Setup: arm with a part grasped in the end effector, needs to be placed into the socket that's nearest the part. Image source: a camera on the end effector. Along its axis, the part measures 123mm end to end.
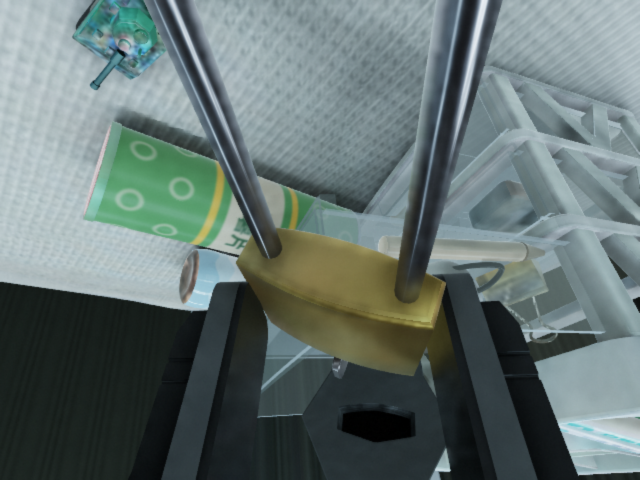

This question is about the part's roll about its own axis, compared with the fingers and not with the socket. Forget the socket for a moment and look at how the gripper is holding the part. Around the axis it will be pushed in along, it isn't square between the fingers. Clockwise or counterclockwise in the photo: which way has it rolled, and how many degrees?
clockwise, 22 degrees
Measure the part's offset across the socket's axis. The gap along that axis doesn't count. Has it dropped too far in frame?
No
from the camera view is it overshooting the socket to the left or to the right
to the left
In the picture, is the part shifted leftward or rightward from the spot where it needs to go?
It's shifted leftward.
